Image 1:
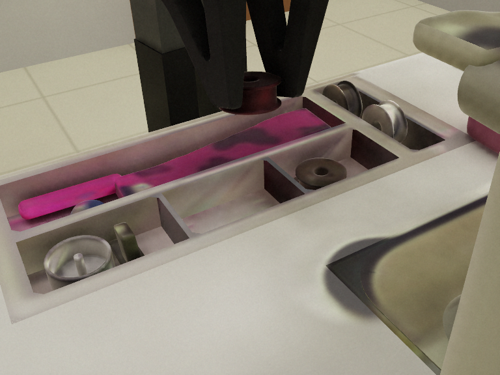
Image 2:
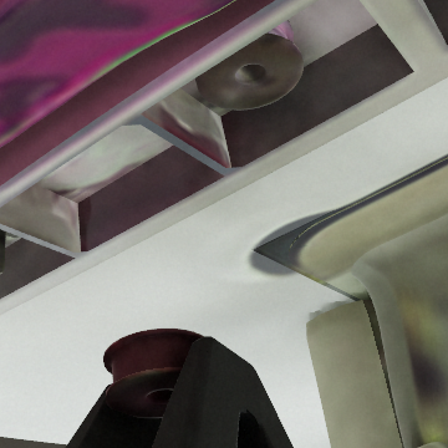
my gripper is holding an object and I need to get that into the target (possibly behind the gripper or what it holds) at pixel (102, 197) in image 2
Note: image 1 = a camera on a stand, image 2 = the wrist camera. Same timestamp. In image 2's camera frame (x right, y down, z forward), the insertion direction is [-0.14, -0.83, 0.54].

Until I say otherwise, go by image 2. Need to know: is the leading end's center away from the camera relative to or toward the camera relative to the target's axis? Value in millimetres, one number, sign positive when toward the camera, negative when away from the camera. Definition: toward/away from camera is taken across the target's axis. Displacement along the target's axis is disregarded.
0.3
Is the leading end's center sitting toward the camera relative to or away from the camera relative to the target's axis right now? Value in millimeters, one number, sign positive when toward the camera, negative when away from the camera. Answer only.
0.3
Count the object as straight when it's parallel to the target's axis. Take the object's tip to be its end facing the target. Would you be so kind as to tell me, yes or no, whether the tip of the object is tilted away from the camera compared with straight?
Yes
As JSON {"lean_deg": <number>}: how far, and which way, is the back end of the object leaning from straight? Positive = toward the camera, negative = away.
{"lean_deg": 9}
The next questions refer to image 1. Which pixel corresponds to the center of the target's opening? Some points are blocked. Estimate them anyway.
(232, 193)
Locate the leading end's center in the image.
(249, 104)
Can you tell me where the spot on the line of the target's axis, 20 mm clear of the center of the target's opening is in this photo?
(229, 146)
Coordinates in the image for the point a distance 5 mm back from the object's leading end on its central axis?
(249, 89)
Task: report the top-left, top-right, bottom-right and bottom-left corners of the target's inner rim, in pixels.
(161, 192), (263, 157), (305, 194), (195, 236)
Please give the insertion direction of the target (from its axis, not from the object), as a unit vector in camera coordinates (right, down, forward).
[0.03, 0.82, 0.58]
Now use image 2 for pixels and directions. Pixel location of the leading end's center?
(158, 355)
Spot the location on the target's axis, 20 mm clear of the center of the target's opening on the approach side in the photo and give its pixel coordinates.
(110, 283)
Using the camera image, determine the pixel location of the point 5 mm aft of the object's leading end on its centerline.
(161, 379)
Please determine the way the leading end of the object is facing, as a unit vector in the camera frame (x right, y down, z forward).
[-0.12, -0.73, 0.67]
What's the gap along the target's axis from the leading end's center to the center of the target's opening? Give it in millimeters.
36.1 mm
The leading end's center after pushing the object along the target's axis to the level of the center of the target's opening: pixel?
(137, 193)
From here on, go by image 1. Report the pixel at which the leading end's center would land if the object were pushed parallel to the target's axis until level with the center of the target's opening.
(253, 194)
